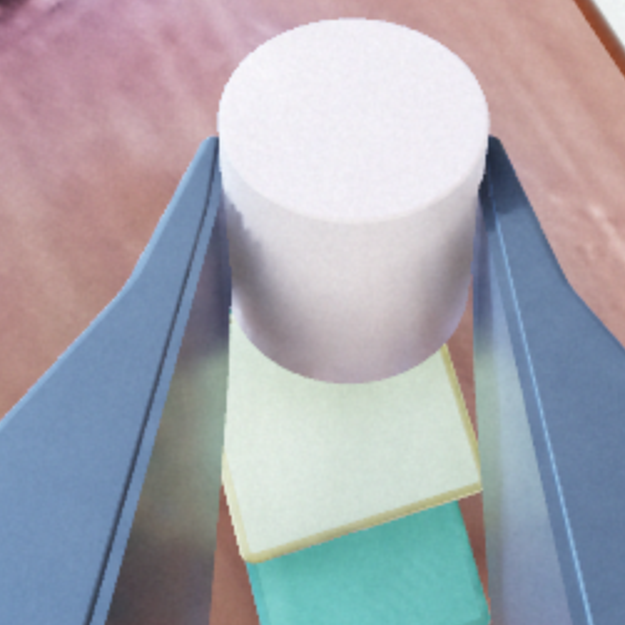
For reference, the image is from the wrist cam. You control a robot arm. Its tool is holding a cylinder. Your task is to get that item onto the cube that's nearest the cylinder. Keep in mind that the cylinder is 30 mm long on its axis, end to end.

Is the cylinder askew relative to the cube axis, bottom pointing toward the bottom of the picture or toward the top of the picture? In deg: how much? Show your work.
Bottom at (348, 280)
20 mm back along its center line: (352, 172)
If it were straight, that would be at (354, 250)
The difference has a component of 82.0 px toward the top of the picture
At about 9.17 px/mm, that's 82.0 / 9.17 = 8.9 mm
Its back end leans asin(8.9 / 20) = 26° that way, so its bottom points toward the bottom of the picture
Final answer: Down, 26°
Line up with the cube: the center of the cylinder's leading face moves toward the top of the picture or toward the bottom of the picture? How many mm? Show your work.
Bottom at (348, 280), cube at (335, 407)
Gap along the axis ≈ 10.6 mm
Pushed straight on, it lands at (345, 293)
Its miss has a component of 113.8 px toward the top of the picture
Scale that way ≈ 8.28 px/mm
Offset = 113.8 / 8.28 = 13.7 mm
Final answer: Down, 13.7 mm
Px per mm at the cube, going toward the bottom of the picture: 8.5
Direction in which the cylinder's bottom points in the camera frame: [-0.06, 0.73, 0.68]
